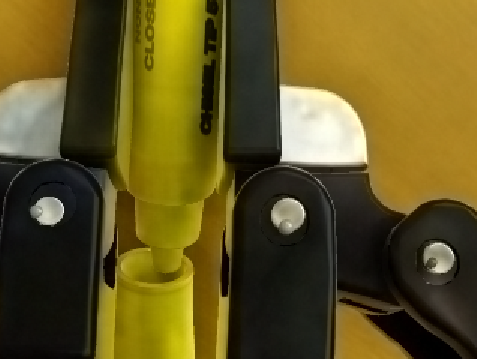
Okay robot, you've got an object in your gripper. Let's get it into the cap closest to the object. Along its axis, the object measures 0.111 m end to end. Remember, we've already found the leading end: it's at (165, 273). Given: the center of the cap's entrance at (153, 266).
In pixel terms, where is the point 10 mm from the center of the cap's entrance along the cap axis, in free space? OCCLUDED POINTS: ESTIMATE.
(155, 221)

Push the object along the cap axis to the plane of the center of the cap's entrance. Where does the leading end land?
(165, 281)

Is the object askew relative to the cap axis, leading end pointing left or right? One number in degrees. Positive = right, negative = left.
0

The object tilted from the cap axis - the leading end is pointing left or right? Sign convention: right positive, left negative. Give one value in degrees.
0

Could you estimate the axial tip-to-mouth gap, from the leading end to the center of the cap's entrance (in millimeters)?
1.7 mm

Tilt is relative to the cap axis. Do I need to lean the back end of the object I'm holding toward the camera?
No.

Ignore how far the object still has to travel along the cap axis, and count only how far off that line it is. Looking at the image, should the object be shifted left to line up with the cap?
Yes

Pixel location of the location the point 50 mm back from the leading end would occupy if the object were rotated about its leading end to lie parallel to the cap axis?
(177, 10)

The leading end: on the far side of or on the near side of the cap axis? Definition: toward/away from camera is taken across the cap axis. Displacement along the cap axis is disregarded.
Near side

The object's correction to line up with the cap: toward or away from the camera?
Away

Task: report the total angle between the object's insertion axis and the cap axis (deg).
3°
